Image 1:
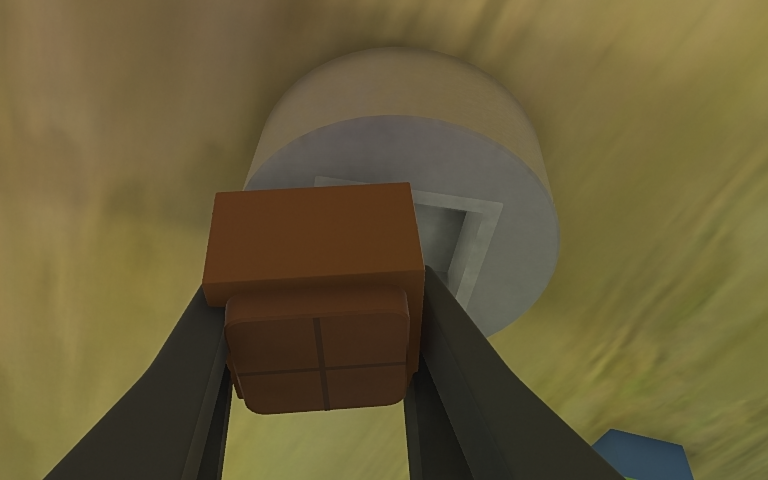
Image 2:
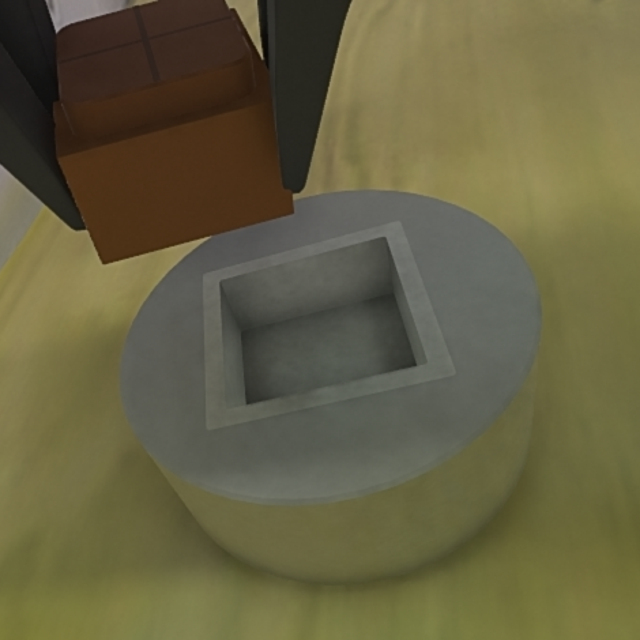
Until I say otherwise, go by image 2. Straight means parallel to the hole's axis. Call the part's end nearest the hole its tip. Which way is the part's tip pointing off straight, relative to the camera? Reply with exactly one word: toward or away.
away
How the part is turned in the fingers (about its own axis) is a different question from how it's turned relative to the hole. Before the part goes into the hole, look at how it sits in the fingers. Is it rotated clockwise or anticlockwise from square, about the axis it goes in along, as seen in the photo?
It's rotated anticlockwise from square.
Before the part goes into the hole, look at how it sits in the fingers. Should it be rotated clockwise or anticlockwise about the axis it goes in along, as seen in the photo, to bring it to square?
It should be rotated clockwise.
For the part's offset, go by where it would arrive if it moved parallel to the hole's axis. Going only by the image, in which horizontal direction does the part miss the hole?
Leftward
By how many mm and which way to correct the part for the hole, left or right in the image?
13.2 mm right
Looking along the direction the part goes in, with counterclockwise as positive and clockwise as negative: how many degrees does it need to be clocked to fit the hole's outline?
-9°
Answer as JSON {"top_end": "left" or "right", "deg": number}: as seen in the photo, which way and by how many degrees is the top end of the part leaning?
{"top_end": "right", "deg": 7}
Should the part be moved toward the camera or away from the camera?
toward the camera
